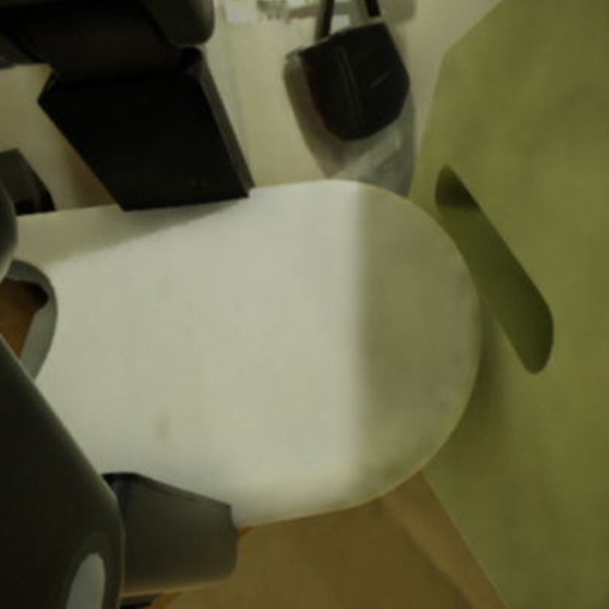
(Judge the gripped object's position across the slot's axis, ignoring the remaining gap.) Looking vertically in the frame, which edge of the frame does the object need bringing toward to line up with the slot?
The top edge
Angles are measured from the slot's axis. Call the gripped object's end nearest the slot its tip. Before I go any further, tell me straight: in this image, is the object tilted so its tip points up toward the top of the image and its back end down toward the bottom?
Yes
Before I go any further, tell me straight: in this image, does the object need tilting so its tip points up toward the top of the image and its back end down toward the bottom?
No
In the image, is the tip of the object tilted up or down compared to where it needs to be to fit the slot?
up
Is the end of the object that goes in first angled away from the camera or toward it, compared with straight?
toward
